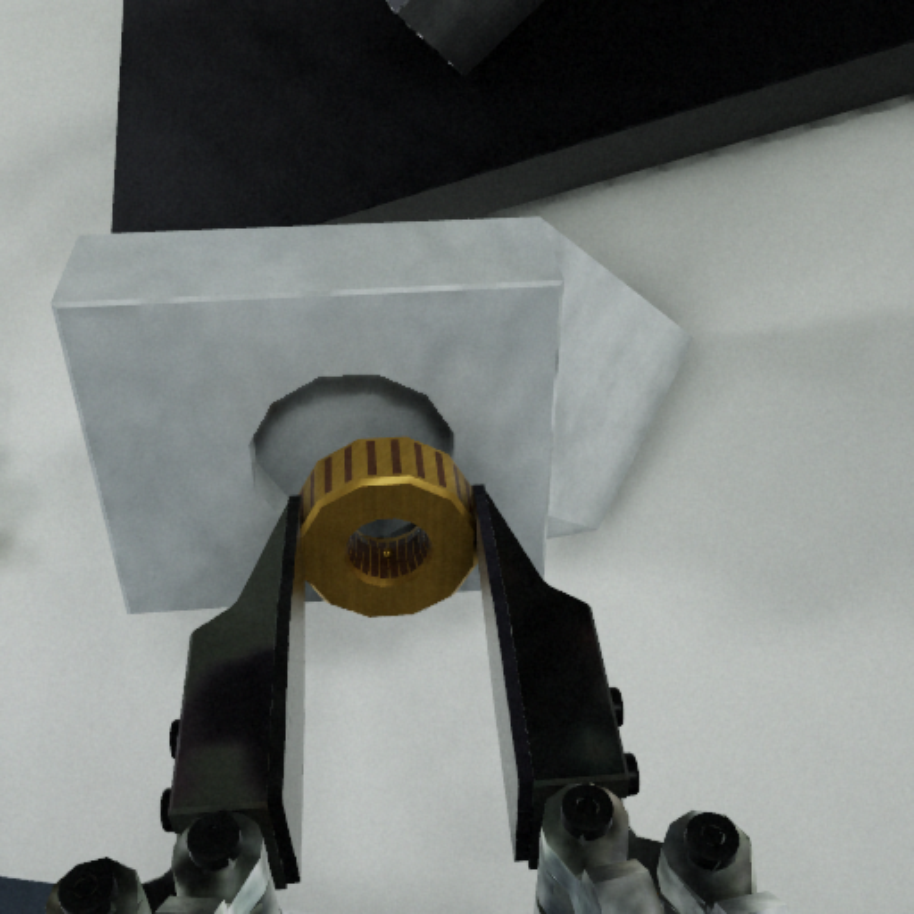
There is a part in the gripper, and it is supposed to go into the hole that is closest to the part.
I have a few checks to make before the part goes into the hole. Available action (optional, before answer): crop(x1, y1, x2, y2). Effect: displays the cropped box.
crop(220, 250, 680, 710)
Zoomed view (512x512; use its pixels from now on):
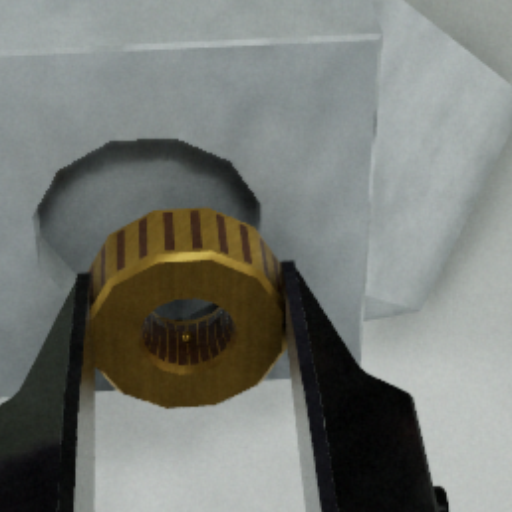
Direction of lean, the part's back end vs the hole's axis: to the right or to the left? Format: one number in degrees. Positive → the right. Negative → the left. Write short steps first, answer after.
Leading end at (184, 284)
10 mm back along its center line: (187, 328)
If it were straight, that would be at (187, 329)
The difference has a component of 0.4 px to the left
At about 7.14 px/mm, that's 0.4 / 7.14 = 0.1 mm
Its back end leans asin(0.1 / 10) = 1° that way, so its leading end points to the right
=> -1
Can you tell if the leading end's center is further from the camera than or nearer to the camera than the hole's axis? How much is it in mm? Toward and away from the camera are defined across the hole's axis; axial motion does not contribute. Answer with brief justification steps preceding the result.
Leading end at (184, 284), hole at (149, 234)
Gap along the axis ≈ 5.0 mm
Pushed straight in, it lands at (182, 263)
Its miss has a component of 30.6 px further from the camera
Scale that way ≈ 5.35 px/mm
Offset = 30.6 / 5.35 = 5.7 mm
=> 5.7 mm further
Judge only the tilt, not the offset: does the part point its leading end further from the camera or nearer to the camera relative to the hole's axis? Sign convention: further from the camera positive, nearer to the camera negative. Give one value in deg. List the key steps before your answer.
Leading end at (184, 284)
10 mm back along its center line: (187, 328)
If it were straight, that would be at (187, 329)
The difference has a component of 1.2 px nearer to the camera
At about 5.39 px/mm, that's 1.2 / 5.39 = 0.2 mm
Its back end leans asin(0.2 / 10) = 1° that way, so its leading end points further from the camera
=> 1
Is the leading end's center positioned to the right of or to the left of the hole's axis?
right
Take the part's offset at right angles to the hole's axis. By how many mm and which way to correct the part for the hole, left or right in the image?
4.8 mm left
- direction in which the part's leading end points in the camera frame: [-0.09, -0.57, 0.81]
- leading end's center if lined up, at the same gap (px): (149, 255)
